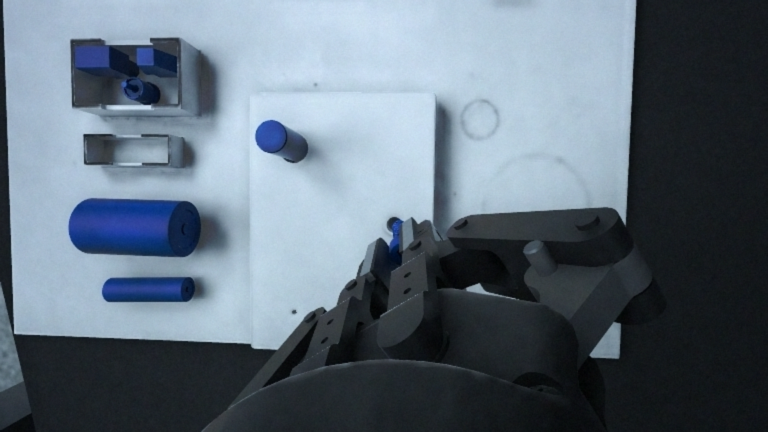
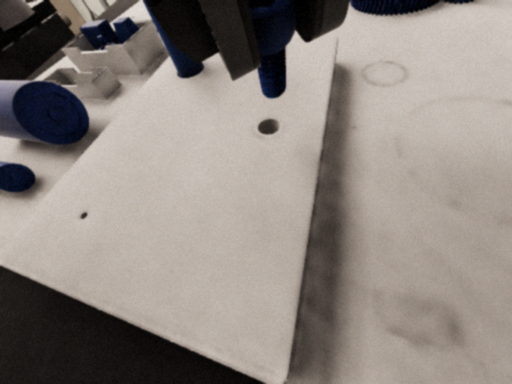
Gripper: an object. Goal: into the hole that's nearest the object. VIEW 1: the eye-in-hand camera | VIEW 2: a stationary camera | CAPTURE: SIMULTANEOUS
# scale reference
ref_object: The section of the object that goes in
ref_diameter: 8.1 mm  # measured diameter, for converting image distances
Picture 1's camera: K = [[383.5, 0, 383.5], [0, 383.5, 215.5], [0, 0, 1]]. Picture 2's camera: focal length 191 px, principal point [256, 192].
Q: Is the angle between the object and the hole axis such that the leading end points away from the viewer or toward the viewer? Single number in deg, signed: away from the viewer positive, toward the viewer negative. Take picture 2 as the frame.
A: 22.8
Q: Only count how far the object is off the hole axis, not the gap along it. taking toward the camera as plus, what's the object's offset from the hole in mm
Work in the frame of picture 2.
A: +1 mm
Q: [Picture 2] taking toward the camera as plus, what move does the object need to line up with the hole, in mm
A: -1 mm
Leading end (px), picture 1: [400, 227]
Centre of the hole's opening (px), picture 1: [394, 225]
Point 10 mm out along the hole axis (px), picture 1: [394, 226]
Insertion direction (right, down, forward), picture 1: [0.06, -0.05, 1.00]
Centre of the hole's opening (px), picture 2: [268, 126]
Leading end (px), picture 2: [273, 88]
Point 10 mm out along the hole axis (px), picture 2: [266, 104]
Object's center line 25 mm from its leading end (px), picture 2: [264, 8]
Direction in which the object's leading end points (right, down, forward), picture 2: [0.17, 0.12, 0.98]
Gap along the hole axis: 16 mm
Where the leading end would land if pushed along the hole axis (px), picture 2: [277, 126]
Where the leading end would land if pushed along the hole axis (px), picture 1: [400, 224]
